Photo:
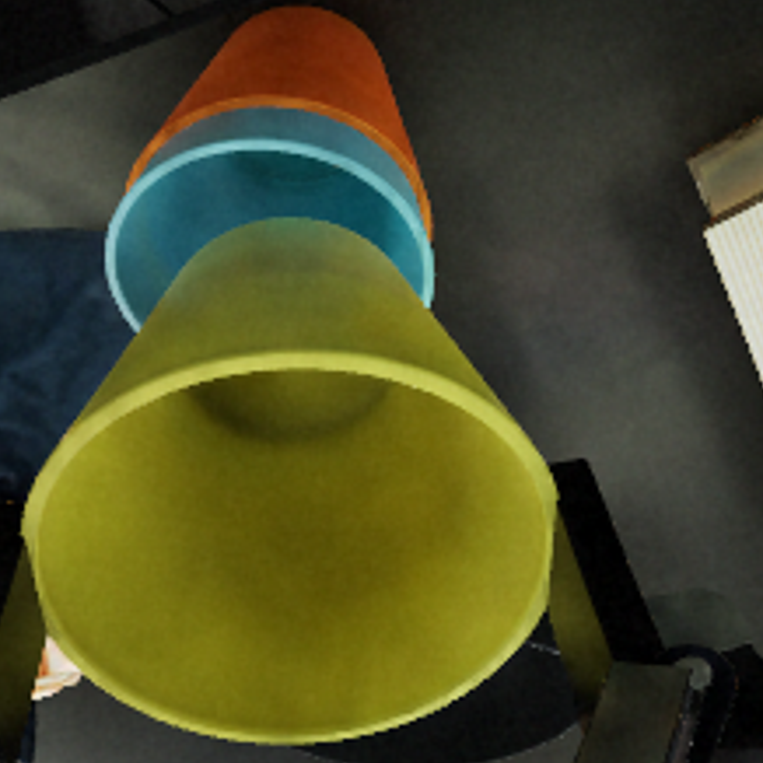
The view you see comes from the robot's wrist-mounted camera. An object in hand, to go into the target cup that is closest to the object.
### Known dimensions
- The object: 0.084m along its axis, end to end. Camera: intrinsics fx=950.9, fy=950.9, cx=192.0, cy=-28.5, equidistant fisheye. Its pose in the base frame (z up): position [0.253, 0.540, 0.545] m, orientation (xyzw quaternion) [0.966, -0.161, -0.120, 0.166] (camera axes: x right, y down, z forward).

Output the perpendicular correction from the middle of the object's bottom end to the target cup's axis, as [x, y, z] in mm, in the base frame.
[-6.6, 1.8, 0.0]
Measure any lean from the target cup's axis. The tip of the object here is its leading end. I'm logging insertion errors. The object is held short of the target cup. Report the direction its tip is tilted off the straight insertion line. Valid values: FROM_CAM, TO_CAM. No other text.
FROM_CAM
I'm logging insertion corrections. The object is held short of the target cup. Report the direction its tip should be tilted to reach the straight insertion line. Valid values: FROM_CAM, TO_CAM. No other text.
TO_CAM
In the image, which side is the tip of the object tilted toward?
Left
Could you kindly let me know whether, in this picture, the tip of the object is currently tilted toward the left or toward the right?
The tip is tilted toward the left.
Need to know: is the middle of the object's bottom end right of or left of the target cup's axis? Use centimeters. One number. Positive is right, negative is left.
0.7
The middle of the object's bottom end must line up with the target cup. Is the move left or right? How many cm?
Left, 0.7 cm
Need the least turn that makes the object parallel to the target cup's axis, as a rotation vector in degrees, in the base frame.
[13, -10, 0]
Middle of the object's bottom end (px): (288, 331)
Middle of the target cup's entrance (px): (266, 281)
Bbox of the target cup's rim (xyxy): [115, 150, 423, 388]
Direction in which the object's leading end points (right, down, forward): [0.08, -0.09, 0.99]
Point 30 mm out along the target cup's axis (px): (250, 369)
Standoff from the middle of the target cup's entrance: 1.7 cm
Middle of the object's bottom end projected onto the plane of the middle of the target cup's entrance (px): (295, 282)
